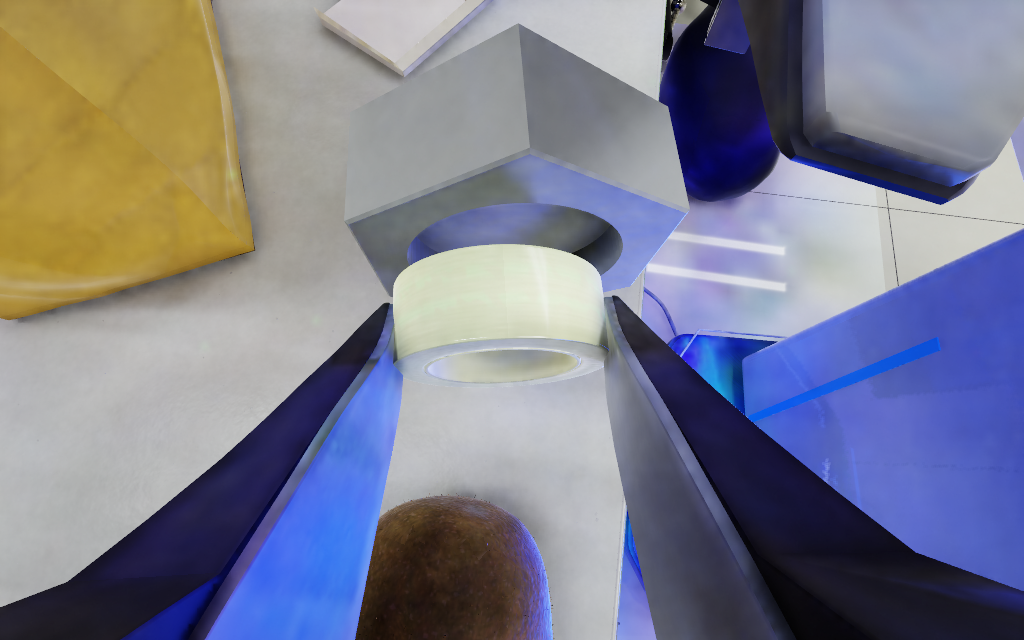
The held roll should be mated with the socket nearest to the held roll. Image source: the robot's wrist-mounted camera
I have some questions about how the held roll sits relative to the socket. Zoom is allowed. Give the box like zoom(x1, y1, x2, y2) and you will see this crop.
zoom(190, 0, 720, 530)
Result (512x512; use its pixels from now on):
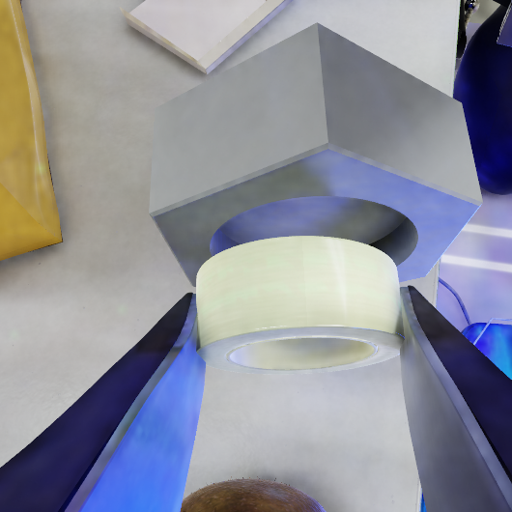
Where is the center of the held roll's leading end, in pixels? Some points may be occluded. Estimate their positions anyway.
(298, 281)
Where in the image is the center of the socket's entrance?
(315, 252)
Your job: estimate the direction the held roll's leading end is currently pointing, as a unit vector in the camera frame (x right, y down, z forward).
[-0.06, -0.95, 0.32]
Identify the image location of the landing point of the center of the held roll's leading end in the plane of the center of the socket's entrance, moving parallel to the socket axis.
(296, 245)
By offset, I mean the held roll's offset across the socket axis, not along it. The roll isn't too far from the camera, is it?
No, it isn't.
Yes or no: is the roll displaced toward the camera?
Yes
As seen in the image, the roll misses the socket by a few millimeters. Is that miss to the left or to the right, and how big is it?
To the left, 4.4 mm
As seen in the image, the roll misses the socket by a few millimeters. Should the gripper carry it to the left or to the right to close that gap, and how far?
To the right, 4.4 mm
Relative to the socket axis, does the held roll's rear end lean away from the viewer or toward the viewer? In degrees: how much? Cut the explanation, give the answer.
1° toward
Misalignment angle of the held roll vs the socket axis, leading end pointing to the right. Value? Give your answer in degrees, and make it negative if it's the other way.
0
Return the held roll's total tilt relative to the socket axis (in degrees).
1
